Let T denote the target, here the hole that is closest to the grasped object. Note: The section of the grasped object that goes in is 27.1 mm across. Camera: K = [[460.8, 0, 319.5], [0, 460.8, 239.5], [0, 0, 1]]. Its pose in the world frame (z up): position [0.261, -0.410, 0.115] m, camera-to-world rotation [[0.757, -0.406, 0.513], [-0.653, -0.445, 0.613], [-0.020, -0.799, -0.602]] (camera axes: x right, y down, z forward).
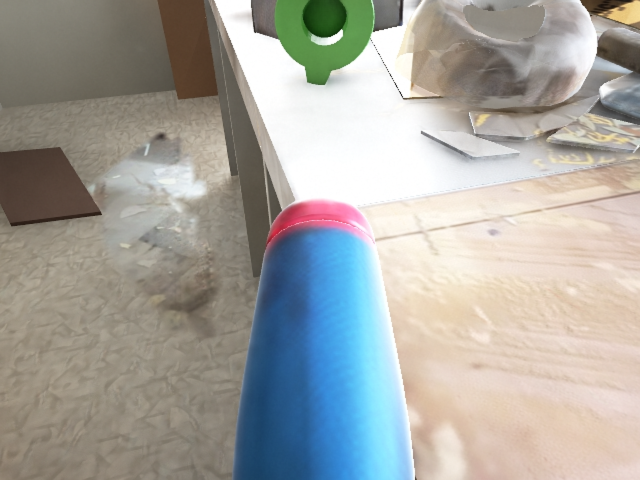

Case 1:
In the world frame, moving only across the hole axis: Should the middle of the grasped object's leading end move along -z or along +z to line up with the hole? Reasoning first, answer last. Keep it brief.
Move right ≈ -0.1 mm, along [0.75, -0.66, -0.02]
Move down in the image ≈ 4.4 mm, along [-0.02, 0.01, -1.00]
z: -0.1 × -0.02 + 4.4 × -1.0 = -4.4 mm
Final answer: -z

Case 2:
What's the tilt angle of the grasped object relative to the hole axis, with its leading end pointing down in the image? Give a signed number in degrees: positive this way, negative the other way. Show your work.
Leading end at [320, 224]
50 mm back along its center line: [322, 423]
If it were straight, that would be at [317, 401]
The difference has a component of 25.8 px down in the image
At about 3.4 px/mm, that's 25.8 / 3.4 = 7.6 mm
Its rear end leans asin(7.6 / 50) = 9° that way, so its leading end points up in the image
Final answer: -9

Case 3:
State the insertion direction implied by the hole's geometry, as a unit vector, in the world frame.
[0.66, 0.75, 0.00]

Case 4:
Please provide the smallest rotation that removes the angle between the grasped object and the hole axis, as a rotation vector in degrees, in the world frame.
[-7, 6, -1]

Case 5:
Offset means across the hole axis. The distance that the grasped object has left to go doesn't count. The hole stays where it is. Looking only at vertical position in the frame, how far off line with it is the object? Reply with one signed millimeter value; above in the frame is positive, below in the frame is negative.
+4.4 mm

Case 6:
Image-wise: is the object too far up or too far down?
Too far up

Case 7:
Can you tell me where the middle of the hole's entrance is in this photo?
[324, 20]

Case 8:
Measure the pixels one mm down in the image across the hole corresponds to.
1.6

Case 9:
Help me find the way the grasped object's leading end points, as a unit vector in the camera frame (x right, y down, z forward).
[-0.01, -0.72, 0.70]

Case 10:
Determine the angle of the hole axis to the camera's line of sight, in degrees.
12°

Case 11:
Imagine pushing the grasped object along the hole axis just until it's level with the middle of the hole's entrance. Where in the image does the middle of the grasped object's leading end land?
[324, 13]

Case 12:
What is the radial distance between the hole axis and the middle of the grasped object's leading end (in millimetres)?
4.4 mm
